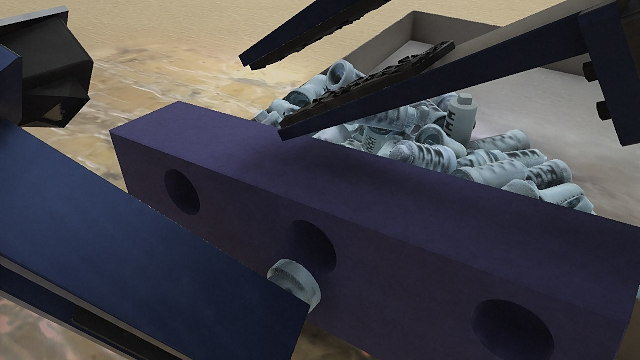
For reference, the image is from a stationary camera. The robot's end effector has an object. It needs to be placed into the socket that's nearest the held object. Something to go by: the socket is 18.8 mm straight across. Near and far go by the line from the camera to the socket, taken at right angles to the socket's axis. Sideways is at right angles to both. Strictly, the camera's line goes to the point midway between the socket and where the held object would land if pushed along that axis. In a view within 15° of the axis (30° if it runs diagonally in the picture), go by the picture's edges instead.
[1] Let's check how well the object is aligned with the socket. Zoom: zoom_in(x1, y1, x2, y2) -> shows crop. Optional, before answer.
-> zoom_in(180, 140, 380, 340)
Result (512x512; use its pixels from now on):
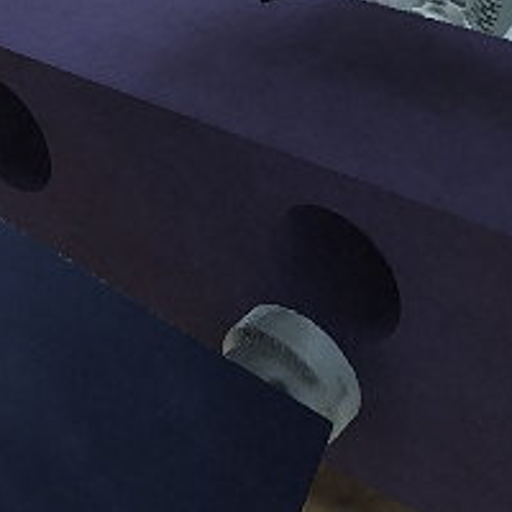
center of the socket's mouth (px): [333, 275]
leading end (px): [304, 361]
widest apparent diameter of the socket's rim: 164 px
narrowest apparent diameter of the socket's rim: 97 px
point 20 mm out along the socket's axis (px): [217, 378]
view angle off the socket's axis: 54°
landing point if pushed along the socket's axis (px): [319, 347]
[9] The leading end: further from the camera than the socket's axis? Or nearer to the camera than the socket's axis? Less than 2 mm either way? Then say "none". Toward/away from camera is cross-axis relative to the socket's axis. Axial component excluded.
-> further
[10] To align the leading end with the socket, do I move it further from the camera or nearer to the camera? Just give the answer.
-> nearer
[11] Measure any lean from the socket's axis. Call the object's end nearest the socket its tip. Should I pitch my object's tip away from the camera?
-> Yes.
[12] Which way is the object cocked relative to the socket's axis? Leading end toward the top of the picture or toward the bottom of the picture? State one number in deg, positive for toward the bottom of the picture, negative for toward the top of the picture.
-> -2
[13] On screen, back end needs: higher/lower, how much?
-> Higher, 2°
